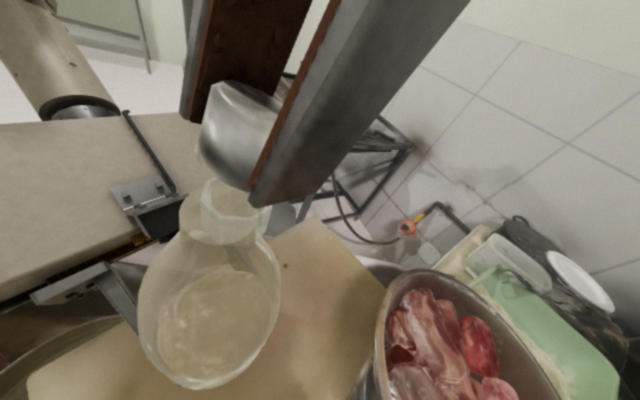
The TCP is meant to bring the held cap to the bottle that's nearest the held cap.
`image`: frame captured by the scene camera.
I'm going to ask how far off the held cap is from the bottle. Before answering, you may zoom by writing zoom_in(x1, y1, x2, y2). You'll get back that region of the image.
zoom_in(150, 70, 360, 280)
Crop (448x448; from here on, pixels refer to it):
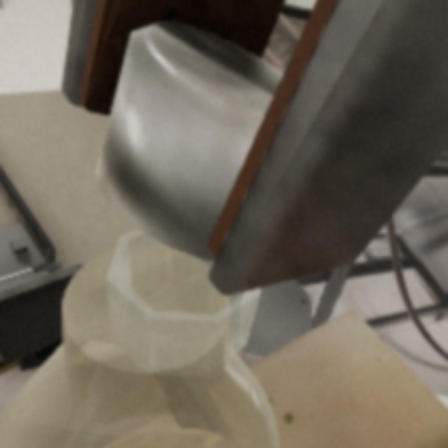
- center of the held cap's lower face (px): (207, 198)
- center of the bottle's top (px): (191, 264)
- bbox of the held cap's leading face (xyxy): [96, 140, 292, 265]
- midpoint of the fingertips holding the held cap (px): (219, 181)
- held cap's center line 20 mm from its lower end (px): (258, 81)
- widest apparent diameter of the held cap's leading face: 211 px
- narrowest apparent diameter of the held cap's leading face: 100 px
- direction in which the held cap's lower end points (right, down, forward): [-0.53, 0.69, 0.49]
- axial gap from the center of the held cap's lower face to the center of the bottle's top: 10.8 mm
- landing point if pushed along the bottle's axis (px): (202, 247)

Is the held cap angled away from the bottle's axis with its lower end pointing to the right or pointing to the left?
left

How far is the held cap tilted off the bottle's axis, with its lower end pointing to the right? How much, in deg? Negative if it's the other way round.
-14

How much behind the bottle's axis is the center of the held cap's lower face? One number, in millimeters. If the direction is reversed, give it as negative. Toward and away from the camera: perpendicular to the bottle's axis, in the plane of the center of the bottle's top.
+4.2

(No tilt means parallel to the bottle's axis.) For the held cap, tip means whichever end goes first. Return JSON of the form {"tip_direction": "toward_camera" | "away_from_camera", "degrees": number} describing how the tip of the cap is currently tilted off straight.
{"tip_direction": "toward_camera", "degrees": 6}

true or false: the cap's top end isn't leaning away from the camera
false
